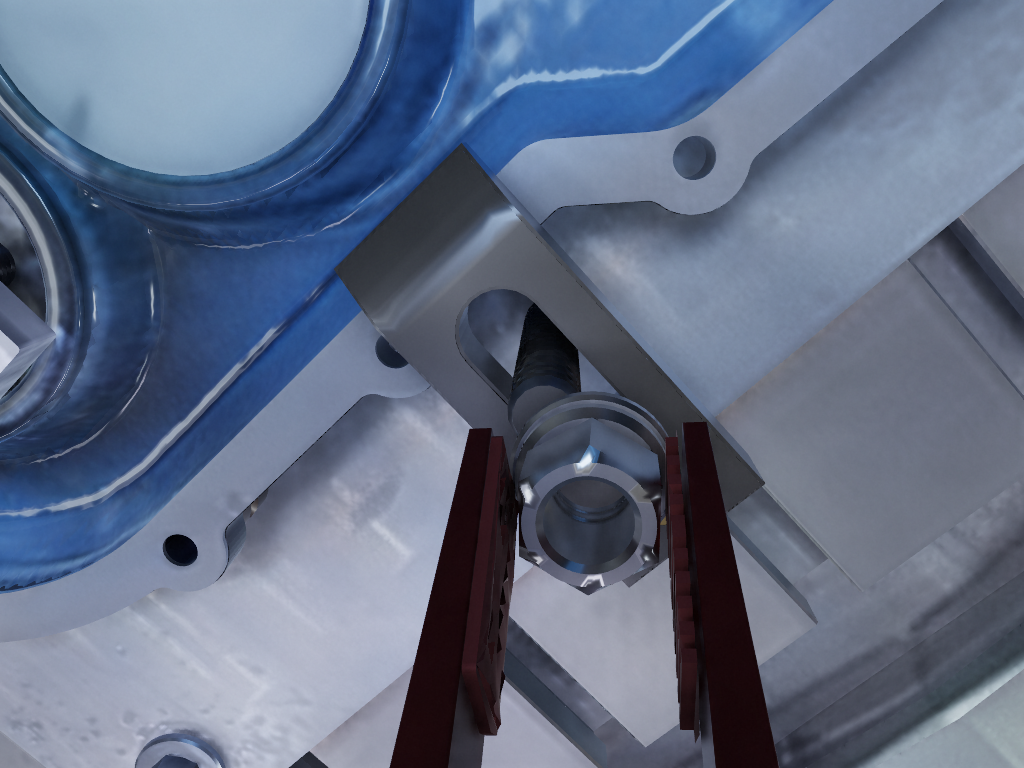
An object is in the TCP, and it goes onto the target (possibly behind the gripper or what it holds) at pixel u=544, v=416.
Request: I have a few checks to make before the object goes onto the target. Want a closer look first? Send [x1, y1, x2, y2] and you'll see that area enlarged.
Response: [520, 320, 780, 580]
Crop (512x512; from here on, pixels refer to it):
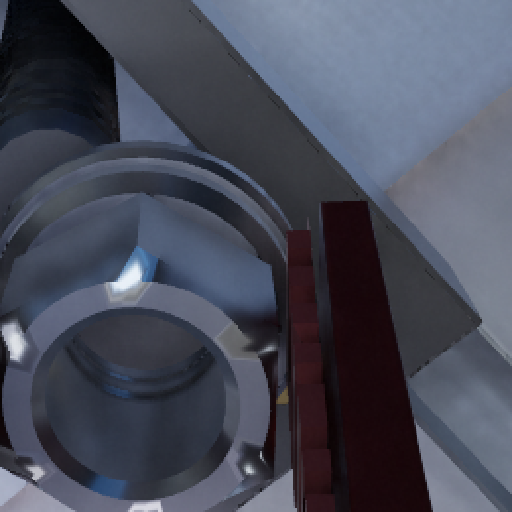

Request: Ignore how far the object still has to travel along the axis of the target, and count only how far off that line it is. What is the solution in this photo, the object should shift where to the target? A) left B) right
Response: A

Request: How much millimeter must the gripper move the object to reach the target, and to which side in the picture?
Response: 9.0 mm to the left

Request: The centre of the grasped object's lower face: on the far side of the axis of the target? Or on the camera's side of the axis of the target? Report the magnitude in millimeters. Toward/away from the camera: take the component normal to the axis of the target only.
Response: Far side, 10.4 mm

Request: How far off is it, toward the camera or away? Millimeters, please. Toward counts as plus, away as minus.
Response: -10.4 mm

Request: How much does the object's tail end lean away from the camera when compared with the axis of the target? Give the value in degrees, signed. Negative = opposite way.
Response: -1

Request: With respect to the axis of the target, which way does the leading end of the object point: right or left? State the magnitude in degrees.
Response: Right, 4°

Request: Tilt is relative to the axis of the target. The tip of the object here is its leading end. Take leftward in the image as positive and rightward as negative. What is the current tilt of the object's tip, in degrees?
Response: -4°

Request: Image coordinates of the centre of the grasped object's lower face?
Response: (143, 297)

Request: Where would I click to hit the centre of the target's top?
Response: (48, 190)

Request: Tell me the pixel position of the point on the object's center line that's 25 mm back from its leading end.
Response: (134, 405)

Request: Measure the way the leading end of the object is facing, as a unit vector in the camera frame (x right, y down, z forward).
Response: [0.12, -0.26, 0.96]

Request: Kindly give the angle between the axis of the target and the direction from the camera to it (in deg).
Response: 19°

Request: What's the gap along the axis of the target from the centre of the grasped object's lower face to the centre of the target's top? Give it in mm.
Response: 2.8 mm

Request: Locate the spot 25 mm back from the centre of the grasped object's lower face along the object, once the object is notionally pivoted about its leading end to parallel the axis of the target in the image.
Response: (153, 413)

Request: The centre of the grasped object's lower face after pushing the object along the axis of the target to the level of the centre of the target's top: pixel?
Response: (142, 287)

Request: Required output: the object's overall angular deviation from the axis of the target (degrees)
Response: 4°
